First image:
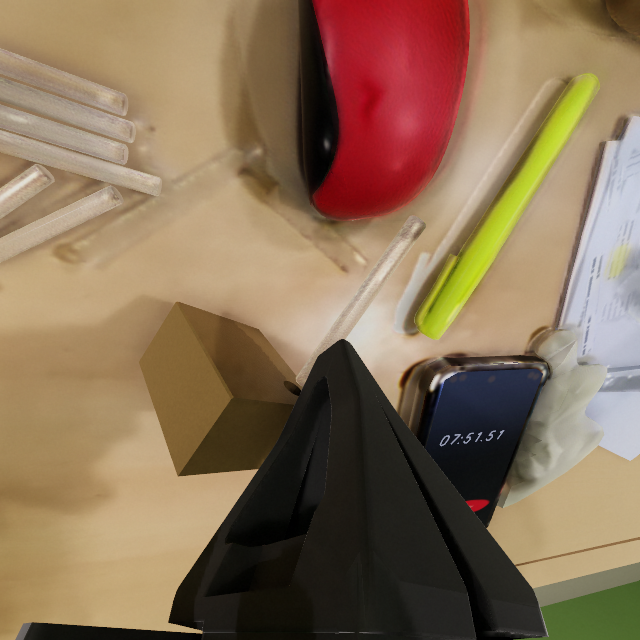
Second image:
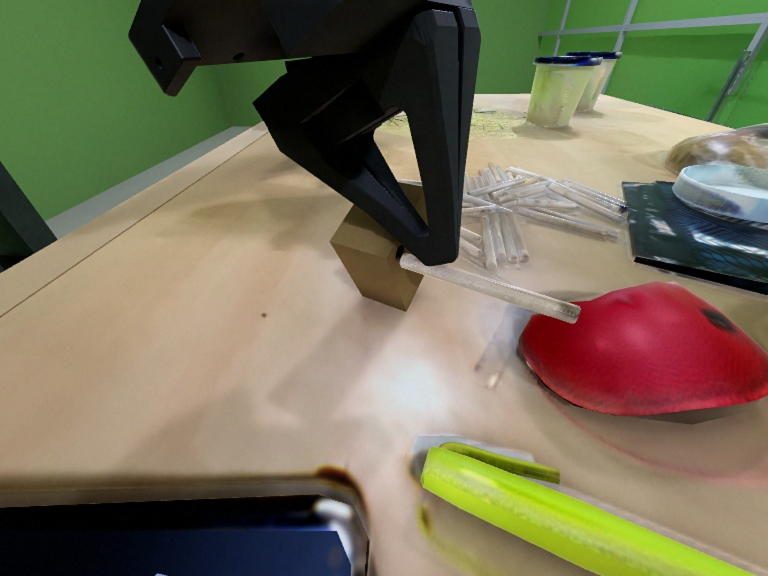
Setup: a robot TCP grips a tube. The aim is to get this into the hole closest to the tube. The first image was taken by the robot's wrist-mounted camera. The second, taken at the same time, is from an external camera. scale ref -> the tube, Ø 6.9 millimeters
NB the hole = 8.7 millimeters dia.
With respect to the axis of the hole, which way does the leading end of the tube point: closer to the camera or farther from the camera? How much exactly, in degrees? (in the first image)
closer, 1.4°
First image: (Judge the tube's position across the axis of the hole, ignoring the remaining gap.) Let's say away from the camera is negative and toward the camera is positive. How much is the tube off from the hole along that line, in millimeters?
-2.0 mm
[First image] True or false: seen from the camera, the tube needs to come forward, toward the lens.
True
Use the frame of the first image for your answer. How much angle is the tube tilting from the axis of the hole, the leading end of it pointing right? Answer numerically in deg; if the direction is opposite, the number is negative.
0.6
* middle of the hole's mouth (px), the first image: (293, 388)
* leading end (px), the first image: (302, 383)
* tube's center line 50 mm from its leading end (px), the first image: (380, 273)
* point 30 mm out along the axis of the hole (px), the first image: (340, 323)
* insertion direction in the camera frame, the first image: [-0.57, 0.80, 0.16]
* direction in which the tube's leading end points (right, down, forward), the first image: [-0.57, 0.81, 0.14]
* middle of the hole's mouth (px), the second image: (399, 253)
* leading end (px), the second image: (402, 259)
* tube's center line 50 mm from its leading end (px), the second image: (515, 295)
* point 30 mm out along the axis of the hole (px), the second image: (462, 271)
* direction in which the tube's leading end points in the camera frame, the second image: [-0.87, -0.32, 0.38]
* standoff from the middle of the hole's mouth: 2.8 mm
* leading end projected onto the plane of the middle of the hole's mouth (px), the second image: (397, 258)
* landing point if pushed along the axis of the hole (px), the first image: (297, 389)
